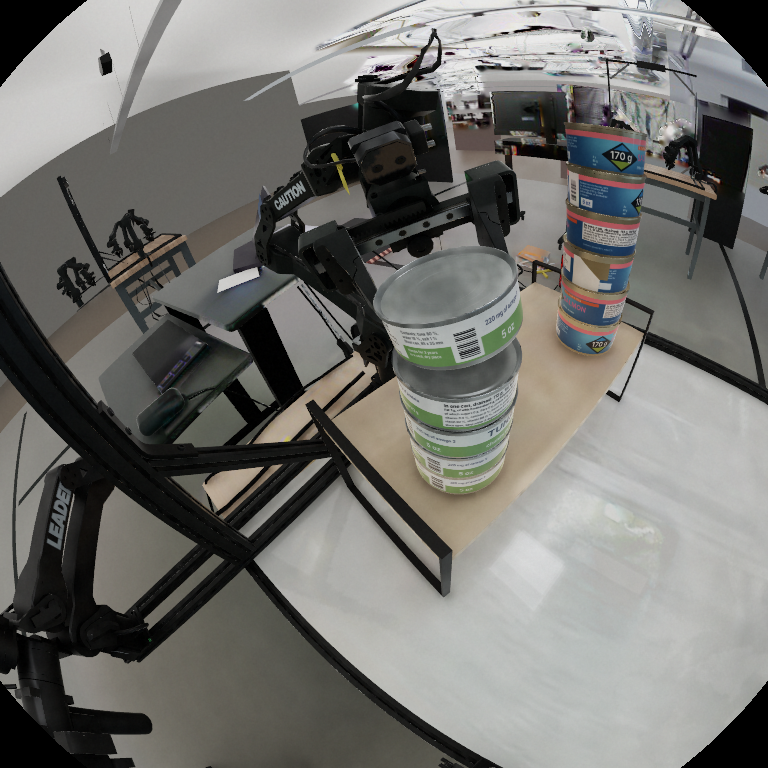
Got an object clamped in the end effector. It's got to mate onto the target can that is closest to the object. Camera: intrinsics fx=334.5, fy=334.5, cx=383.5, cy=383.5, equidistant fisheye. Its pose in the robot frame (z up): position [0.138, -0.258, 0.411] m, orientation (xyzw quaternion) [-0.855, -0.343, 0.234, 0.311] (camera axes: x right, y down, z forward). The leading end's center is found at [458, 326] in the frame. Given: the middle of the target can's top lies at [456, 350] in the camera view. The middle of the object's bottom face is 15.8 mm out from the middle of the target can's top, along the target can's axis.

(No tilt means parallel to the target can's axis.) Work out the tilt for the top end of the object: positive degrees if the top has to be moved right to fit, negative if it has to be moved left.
+11°
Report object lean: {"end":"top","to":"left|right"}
{"end":"top","to":"left"}
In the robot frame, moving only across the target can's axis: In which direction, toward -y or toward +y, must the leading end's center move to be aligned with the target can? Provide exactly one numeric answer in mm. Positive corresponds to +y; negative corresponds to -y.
-4
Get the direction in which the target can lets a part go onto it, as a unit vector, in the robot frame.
[0.00, 0.00, -1.00]
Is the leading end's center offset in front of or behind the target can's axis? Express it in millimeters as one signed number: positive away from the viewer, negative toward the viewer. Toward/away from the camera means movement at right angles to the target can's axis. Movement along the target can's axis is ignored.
4
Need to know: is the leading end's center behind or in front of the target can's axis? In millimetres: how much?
Behind, 4 mm
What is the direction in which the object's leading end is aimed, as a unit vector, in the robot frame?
[0.15, 0.12, -0.98]
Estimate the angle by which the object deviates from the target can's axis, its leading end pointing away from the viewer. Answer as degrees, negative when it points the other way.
-1
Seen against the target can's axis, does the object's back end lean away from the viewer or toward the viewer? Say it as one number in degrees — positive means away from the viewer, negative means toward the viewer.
1
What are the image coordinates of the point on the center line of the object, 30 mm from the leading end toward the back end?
[445, 285]
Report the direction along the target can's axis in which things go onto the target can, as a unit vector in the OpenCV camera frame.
[0.19, 0.69, 0.70]
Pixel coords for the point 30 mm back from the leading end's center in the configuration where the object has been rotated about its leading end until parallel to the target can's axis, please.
[455, 284]
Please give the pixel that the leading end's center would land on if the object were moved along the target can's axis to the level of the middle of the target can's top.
[459, 345]
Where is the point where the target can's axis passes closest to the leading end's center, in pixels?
[455, 330]
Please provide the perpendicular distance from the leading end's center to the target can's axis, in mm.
4 mm
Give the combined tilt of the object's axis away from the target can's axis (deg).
11°
